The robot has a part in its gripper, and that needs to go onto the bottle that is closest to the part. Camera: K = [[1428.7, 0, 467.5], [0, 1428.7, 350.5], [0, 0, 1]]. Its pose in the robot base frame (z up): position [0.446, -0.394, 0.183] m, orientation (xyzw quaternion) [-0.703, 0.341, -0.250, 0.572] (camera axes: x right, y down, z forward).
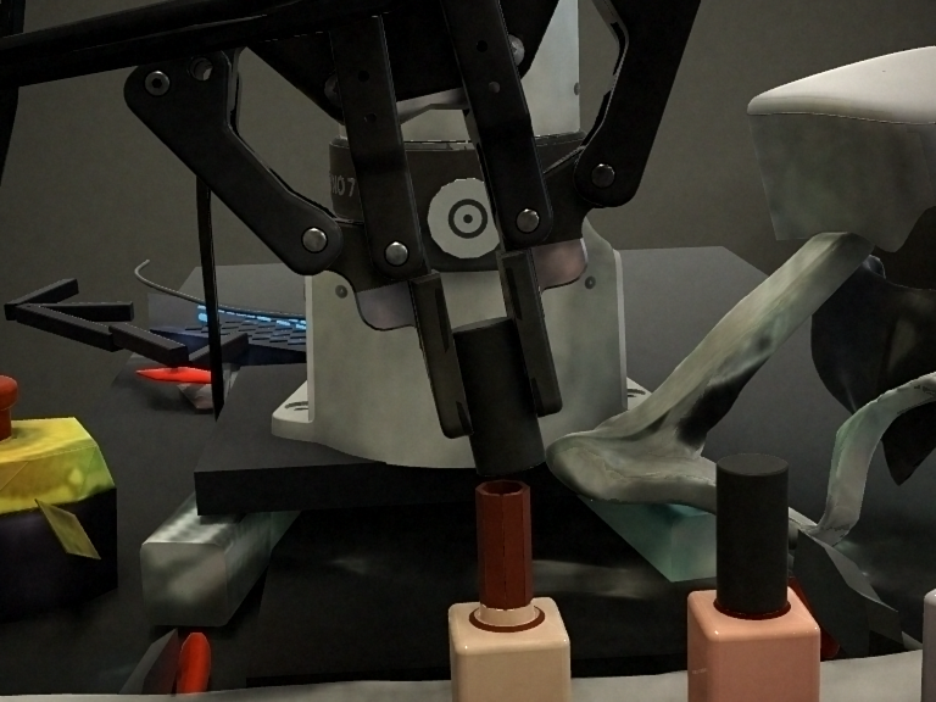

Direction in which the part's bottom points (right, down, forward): [0.22, 0.97, 0.11]
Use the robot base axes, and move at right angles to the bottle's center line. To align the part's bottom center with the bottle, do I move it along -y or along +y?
-y
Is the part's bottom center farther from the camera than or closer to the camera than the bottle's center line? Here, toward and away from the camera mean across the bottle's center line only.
Farther
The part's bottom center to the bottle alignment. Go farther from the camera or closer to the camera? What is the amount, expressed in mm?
4.7 mm closer
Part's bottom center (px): [511, 466]
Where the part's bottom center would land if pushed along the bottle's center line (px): [512, 481]
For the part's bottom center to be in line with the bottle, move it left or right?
Left
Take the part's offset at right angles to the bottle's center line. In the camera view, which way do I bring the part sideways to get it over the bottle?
To the left
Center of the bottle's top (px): [502, 487]
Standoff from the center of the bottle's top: 3.8 mm
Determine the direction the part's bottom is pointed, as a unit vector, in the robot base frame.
[0.04, -0.21, -0.98]
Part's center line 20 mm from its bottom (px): [493, 384]
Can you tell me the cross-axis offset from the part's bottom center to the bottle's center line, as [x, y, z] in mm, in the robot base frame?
[-5.2, -1.1, 0.0]
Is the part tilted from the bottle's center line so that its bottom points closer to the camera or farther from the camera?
Closer
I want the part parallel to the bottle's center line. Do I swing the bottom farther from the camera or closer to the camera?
Farther
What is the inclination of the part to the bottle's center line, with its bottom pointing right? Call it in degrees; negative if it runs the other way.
11
